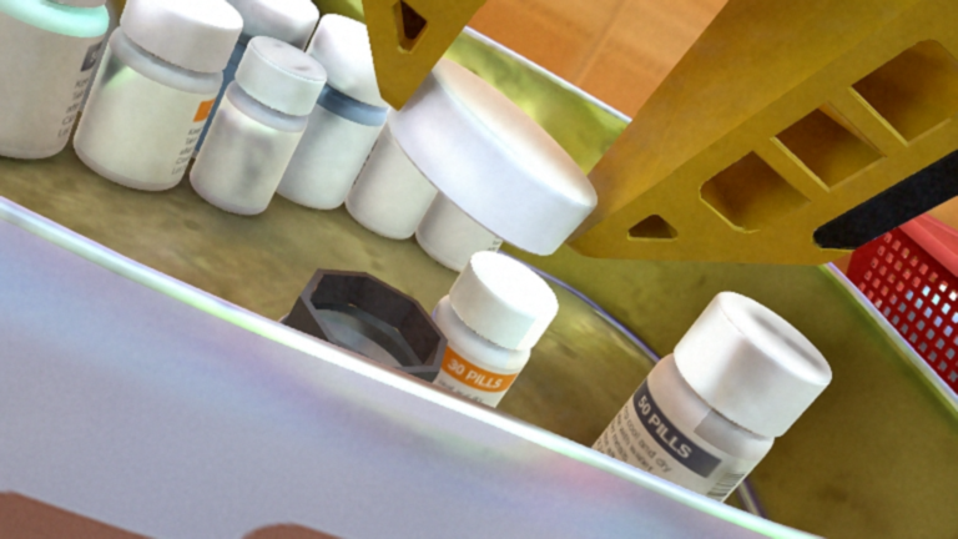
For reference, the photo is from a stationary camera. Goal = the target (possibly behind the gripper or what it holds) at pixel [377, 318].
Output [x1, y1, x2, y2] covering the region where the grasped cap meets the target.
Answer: [160, 0, 670, 510]
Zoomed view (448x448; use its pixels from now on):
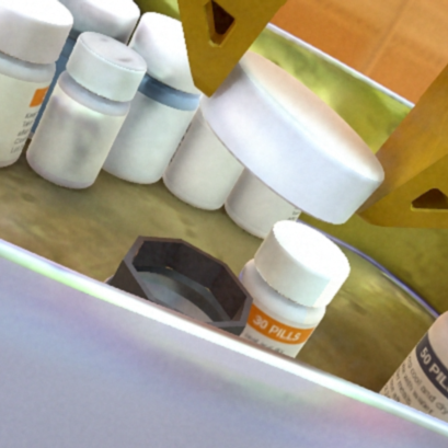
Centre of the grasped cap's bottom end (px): [274, 158]
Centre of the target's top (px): [190, 279]
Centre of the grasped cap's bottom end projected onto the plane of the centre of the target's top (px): [197, 287]
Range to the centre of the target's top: 14.4 cm
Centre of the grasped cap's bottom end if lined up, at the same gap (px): [266, 151]

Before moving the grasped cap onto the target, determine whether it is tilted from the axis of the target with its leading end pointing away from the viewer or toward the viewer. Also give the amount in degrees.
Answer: 4° toward

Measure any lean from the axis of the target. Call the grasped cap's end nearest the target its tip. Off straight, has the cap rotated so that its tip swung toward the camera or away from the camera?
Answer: Toward the camera

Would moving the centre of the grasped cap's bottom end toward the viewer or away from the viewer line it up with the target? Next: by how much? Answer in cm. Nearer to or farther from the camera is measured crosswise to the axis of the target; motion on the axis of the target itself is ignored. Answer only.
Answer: 0.13 cm away

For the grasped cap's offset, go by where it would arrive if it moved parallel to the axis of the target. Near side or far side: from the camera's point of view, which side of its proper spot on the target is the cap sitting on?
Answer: Near side

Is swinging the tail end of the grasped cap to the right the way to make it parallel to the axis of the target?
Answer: No
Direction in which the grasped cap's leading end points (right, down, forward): [-0.64, 0.70, 0.32]
